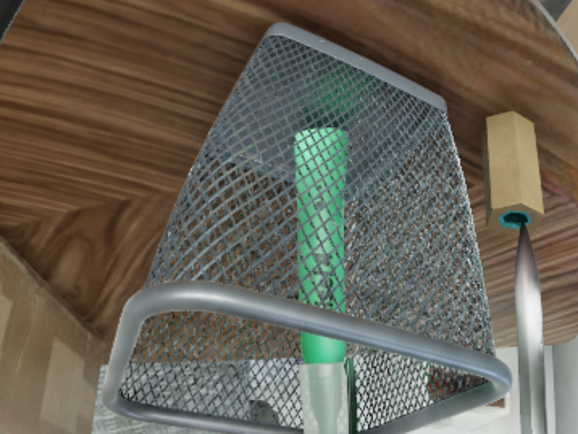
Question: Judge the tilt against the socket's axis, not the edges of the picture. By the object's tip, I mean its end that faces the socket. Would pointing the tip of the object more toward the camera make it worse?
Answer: Yes

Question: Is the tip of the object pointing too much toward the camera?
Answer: Yes

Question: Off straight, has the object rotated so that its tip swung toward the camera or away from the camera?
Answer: Toward the camera

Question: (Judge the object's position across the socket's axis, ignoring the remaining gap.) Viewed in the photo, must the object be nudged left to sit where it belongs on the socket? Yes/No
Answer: Yes

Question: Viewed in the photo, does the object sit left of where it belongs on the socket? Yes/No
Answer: No

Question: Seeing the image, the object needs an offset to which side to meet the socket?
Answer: The left
